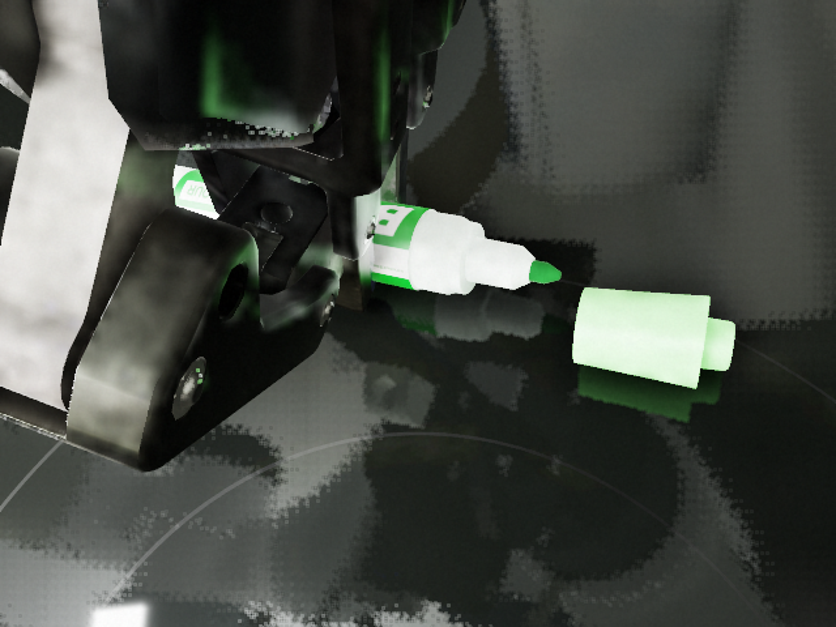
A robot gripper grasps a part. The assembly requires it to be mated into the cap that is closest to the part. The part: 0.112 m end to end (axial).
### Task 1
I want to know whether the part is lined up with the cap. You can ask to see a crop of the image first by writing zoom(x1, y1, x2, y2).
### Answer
zoom(350, 100, 650, 400)
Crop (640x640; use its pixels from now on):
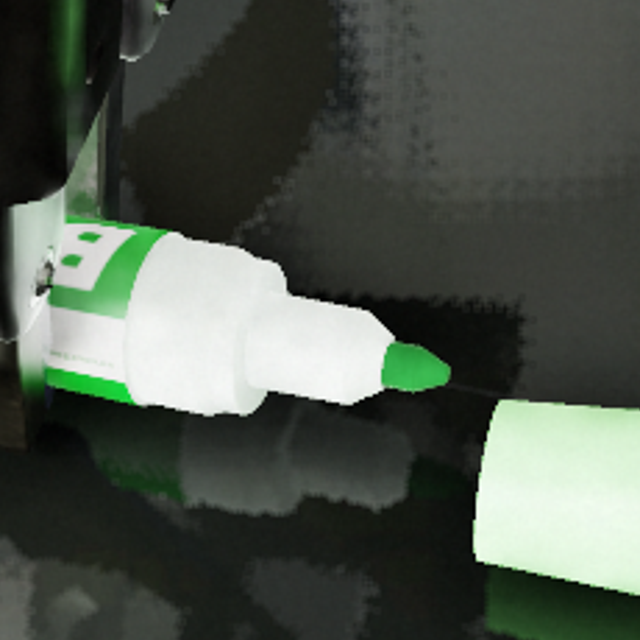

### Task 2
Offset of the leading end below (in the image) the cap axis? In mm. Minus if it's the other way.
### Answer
-9.3

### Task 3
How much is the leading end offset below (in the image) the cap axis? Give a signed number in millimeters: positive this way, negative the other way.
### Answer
-9.3
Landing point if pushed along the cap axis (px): (505, 382)
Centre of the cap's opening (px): (490, 480)
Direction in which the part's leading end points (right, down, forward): [0.91, 0.21, -0.36]

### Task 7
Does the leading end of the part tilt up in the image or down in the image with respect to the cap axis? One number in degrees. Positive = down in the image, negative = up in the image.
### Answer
4

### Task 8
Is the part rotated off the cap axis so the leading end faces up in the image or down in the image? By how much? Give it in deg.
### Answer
Down, 4 degrees
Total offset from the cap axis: 9.4 mm
